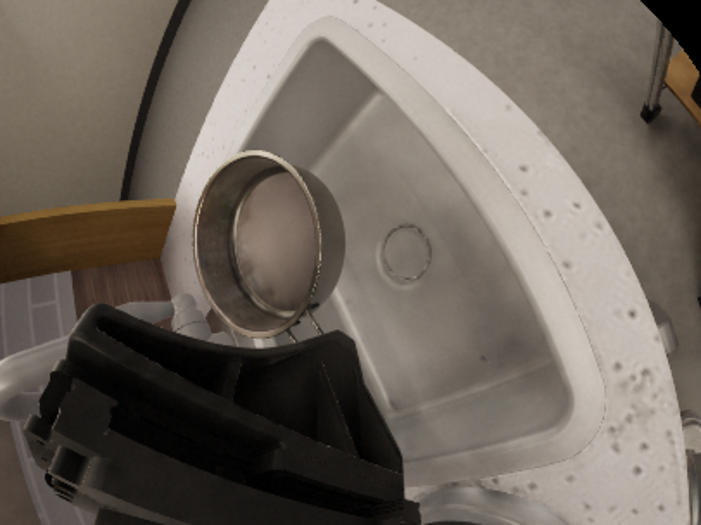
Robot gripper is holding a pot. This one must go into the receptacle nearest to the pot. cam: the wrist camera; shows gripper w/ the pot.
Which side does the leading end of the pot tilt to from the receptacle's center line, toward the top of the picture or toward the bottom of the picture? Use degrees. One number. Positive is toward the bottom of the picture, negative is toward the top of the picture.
-1.2
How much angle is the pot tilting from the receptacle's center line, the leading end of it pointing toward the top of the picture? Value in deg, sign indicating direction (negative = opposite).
1.2
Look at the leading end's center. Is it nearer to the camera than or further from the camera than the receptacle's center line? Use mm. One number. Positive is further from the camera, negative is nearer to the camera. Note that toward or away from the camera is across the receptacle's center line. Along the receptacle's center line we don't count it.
26.4
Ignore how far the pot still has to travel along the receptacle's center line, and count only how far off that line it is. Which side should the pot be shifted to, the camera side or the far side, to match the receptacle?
The camera side, 26.4 mm.
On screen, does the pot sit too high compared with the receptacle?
Yes
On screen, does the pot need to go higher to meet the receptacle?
No
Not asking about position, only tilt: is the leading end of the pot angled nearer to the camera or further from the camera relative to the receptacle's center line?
Further
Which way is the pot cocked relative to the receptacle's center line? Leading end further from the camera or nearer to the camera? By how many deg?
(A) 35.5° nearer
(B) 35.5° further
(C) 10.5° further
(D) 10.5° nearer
C
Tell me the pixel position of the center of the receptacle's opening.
(326, 255)
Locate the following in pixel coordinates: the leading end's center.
(282, 242)
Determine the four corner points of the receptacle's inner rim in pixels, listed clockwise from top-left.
(316, 29), (578, 424), (329, 474), (215, 196)
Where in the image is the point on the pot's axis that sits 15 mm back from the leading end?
(263, 244)
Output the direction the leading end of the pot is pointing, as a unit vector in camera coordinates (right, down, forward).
[0.62, -0.24, 0.75]
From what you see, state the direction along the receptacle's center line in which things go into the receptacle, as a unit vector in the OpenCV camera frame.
[0.75, -0.19, 0.63]
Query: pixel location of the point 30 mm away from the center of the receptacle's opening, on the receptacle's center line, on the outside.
(281, 258)
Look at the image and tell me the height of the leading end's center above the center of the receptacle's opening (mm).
9.3
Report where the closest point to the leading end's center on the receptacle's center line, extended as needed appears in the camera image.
(313, 256)
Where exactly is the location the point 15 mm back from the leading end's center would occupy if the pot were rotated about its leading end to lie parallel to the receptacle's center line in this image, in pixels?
(260, 243)
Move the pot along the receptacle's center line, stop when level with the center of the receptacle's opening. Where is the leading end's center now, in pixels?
(294, 242)
